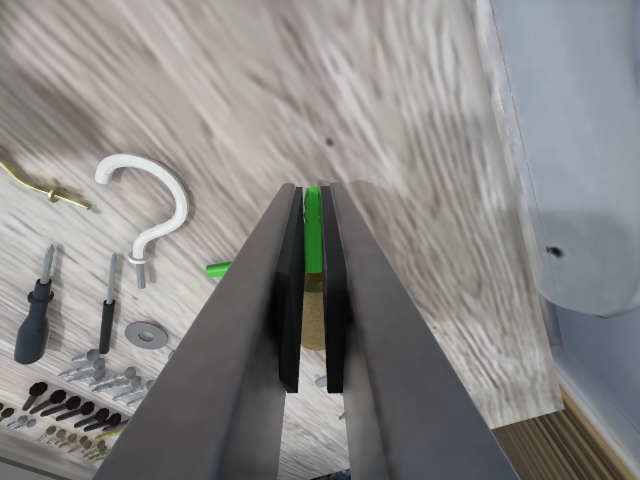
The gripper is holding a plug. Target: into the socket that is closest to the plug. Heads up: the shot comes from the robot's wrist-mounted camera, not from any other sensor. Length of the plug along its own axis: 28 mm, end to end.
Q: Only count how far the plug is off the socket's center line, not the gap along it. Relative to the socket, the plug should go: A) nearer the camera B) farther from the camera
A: B
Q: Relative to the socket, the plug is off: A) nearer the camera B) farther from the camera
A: A
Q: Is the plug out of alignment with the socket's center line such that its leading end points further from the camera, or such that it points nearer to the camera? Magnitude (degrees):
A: 23° nearer
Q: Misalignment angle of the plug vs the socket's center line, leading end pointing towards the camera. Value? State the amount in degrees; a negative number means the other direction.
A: 23
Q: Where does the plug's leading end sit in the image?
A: (314,270)
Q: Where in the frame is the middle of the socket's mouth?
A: (315,276)
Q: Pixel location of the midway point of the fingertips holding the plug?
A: (313,226)
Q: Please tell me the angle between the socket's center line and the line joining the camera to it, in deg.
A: 51
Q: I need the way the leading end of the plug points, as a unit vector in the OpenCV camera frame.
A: [0.02, 0.99, 0.16]
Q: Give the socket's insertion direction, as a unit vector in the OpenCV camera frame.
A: [0.02, 0.85, 0.53]
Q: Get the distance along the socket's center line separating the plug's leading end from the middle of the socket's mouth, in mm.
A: 6.0
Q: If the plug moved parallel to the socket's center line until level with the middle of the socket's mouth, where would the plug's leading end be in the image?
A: (315,283)
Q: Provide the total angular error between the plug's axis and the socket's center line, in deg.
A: 23
